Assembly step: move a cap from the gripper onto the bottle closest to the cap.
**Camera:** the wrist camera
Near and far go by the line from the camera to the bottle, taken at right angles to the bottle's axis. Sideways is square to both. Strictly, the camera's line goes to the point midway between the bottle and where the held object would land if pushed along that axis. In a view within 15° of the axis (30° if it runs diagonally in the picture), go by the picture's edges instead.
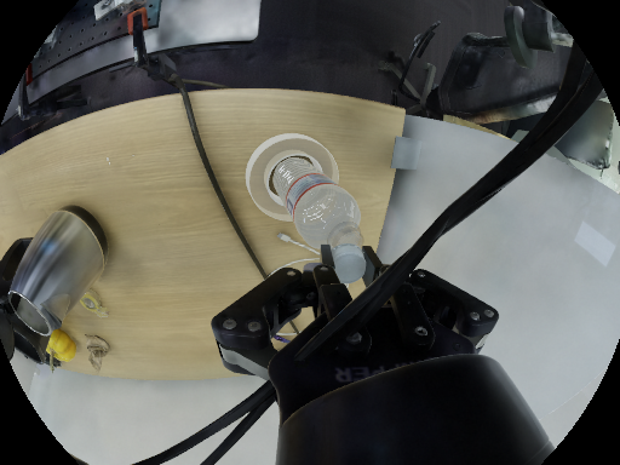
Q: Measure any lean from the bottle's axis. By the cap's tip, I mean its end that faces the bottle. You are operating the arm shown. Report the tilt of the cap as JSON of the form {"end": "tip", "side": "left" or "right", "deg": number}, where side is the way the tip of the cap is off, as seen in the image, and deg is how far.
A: {"end": "tip", "side": "right", "deg": 9.8}
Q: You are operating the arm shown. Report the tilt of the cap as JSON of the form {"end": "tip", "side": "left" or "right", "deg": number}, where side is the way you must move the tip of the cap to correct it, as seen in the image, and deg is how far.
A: {"end": "tip", "side": "left", "deg": 9.8}
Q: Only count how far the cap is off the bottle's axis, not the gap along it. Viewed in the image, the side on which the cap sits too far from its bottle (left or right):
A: Left
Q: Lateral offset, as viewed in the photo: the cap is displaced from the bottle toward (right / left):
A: Left
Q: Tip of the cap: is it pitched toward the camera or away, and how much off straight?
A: Away, 16.3°
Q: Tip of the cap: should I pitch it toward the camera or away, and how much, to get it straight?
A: Toward, 16.3°
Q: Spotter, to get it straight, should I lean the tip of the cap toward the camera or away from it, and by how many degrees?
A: Toward the camera, 16.3°
